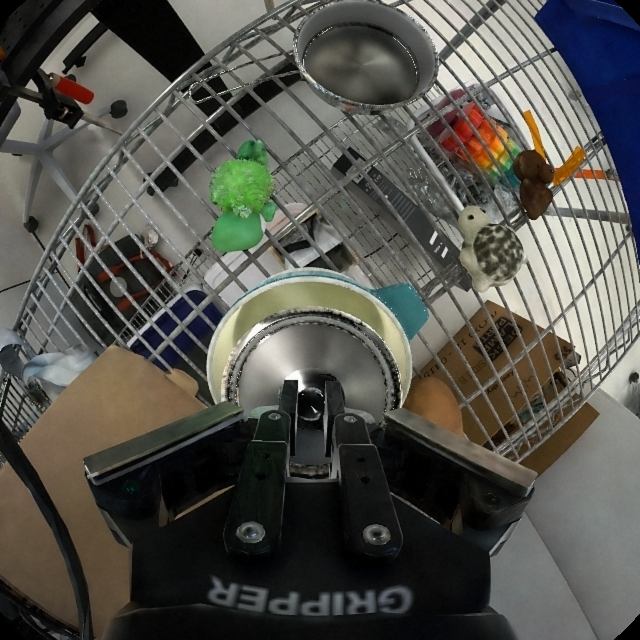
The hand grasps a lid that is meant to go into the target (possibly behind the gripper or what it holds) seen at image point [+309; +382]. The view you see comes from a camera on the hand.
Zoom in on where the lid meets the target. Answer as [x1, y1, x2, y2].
[140, 260, 460, 580]
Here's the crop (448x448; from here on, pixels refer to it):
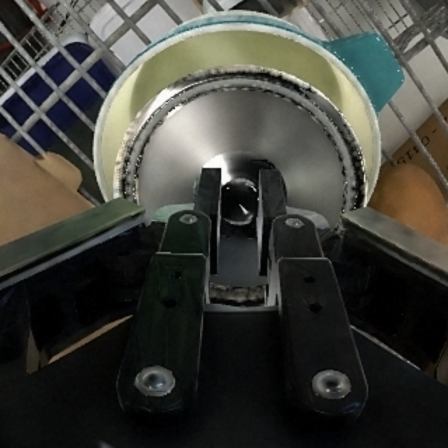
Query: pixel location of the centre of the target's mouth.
[237, 172]
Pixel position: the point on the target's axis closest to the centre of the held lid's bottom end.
[238, 193]
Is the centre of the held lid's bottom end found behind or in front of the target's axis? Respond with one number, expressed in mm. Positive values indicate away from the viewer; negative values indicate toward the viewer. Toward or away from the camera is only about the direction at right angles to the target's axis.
0.1
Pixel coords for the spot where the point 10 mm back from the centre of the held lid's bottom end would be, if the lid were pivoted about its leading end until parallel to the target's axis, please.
[240, 208]
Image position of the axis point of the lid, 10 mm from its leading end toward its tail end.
[239, 200]
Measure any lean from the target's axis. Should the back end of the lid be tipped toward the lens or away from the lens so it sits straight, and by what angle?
Away from the lens, 19.2°
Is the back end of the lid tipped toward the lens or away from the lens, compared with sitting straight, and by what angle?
Toward the lens, 19.2°
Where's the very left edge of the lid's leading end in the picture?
[132, 194]
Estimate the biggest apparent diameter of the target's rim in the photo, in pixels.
279 px
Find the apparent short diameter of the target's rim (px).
242 px
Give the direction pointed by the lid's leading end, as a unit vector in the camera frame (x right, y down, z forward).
[-0.01, 0.00, 1.00]
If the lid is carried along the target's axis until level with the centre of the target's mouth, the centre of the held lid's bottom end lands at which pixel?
[239, 172]
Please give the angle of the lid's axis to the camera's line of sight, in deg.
14.8°
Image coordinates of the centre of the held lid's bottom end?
[240, 193]
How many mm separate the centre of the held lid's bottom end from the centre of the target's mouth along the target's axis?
16.2 mm
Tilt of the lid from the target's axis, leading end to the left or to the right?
Right
